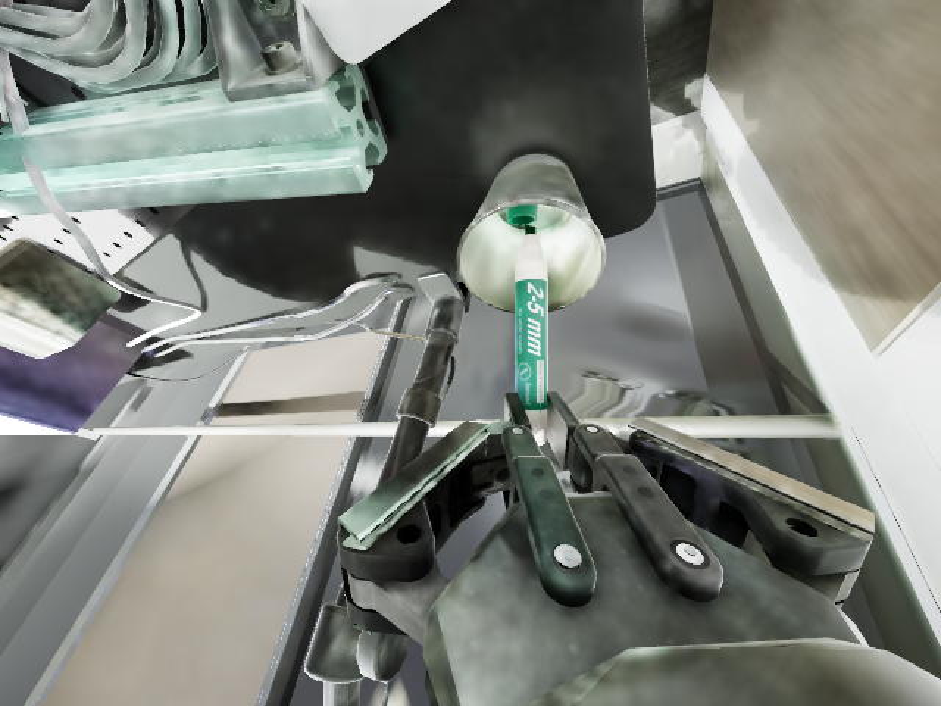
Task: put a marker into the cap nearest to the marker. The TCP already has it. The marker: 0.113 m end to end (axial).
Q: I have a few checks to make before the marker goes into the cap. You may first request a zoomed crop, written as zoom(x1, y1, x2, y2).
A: zoom(450, 150, 600, 300)
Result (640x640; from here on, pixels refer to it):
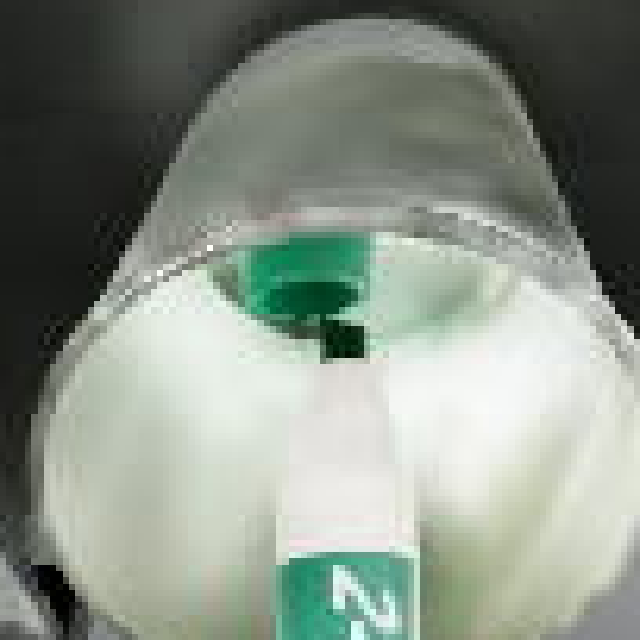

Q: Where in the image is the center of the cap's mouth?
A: (309, 298)

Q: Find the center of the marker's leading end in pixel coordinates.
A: (339, 317)

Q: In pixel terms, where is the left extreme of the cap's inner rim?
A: (259, 301)

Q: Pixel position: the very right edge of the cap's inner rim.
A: (359, 296)

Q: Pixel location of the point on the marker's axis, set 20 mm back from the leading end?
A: (340, 479)

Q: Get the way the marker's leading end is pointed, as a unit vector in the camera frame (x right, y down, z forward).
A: [0.00, -1.00, 0.02]

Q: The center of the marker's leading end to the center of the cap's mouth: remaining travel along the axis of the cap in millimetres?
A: 4.0 mm

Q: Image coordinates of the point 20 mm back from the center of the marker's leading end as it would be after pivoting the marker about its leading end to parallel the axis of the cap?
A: (337, 481)

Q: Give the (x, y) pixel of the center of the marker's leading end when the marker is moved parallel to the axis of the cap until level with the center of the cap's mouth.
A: (340, 284)

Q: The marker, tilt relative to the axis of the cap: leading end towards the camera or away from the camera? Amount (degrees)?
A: 2° away

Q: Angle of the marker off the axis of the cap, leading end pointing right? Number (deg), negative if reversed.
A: -1

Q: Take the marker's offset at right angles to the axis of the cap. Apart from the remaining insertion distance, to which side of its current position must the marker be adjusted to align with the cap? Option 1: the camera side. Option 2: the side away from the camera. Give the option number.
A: 2

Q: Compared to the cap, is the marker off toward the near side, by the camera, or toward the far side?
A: Toward the near side, 3.9 mm.
